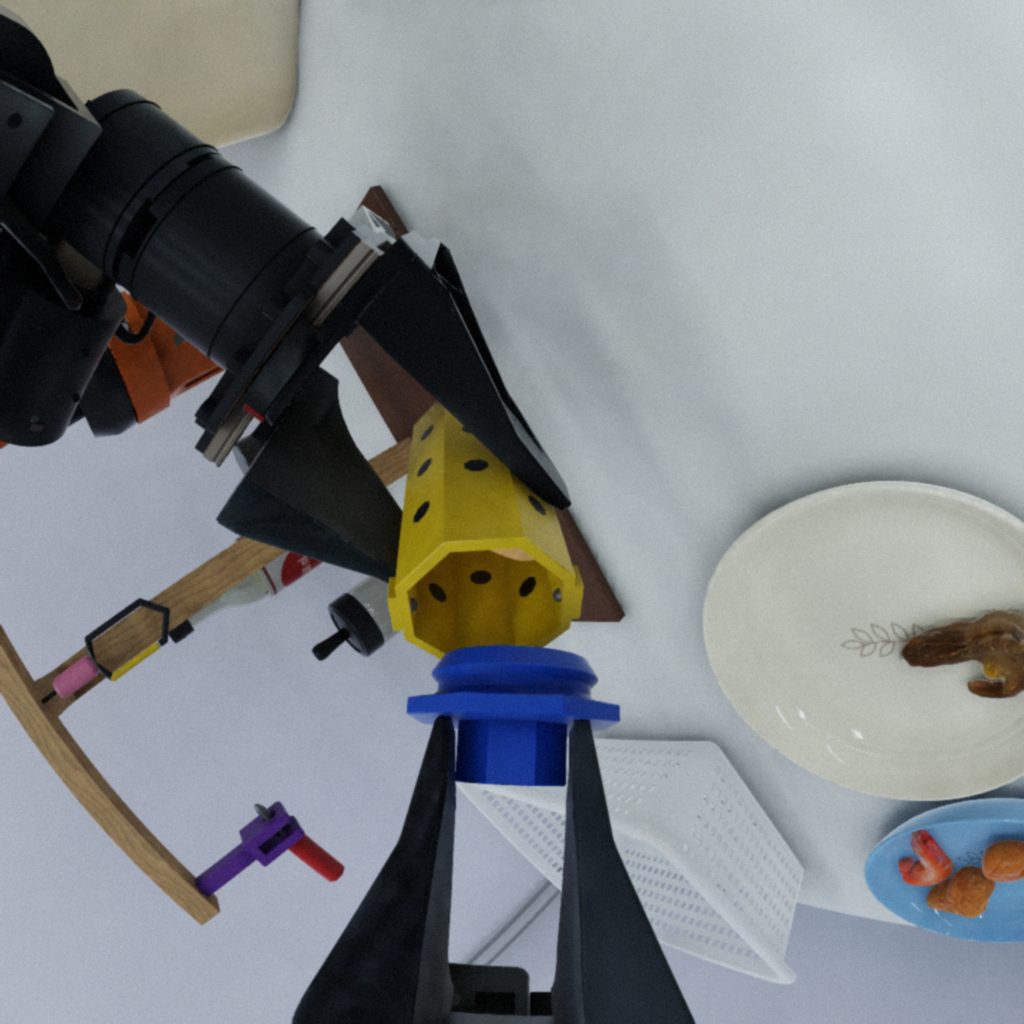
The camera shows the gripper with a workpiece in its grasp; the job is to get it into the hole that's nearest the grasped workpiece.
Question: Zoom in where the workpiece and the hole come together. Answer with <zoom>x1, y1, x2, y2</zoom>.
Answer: <zoom>290, 430, 700, 840</zoom>
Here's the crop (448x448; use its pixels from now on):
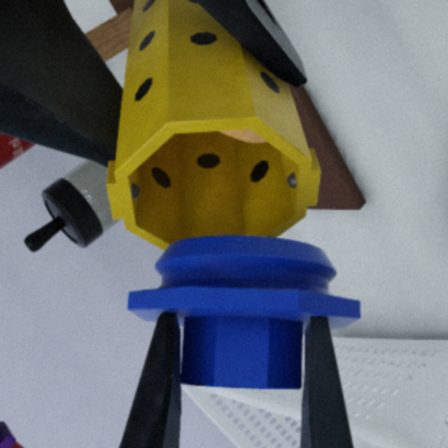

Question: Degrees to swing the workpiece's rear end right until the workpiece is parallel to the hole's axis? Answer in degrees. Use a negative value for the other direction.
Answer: 10

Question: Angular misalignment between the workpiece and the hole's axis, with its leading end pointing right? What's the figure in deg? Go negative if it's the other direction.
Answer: 10

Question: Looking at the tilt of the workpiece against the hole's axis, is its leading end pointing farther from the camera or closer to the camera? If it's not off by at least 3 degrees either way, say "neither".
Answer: closer

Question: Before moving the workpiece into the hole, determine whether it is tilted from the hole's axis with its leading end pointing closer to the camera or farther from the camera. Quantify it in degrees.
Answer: closer, 28 degrees
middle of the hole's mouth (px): (215, 197)
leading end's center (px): (246, 254)
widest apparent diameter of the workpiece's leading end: 166 px
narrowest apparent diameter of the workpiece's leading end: 36 px
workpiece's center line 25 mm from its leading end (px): (241, 368)
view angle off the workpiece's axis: 78 degrees
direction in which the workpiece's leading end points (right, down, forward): [0.04, -0.88, 0.48]
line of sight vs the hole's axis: 44 degrees
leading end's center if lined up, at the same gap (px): (221, 256)
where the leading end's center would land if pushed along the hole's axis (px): (237, 195)
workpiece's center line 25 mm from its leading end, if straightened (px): (261, 352)
